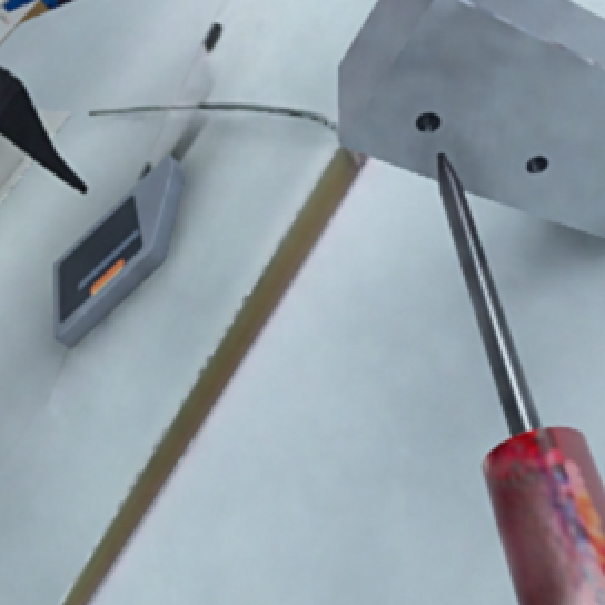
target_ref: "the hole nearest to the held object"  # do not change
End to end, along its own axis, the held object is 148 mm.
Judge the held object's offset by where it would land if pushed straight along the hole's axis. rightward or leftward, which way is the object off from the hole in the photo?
rightward
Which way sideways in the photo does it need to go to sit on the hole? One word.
left
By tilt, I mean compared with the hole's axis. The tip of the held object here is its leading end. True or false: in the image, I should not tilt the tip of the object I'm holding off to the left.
True
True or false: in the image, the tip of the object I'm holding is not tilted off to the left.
False
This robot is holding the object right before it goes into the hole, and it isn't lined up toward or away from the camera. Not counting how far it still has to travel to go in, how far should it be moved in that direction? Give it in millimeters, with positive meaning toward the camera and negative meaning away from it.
+8.1 mm
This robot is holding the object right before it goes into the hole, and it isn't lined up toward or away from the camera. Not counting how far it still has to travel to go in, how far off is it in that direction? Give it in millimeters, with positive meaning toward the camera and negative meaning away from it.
-8.1 mm
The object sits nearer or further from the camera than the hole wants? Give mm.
Further, 8.1 mm.
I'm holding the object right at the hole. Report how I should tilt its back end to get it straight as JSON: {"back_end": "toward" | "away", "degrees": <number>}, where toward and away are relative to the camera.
{"back_end": "away", "degrees": 4}
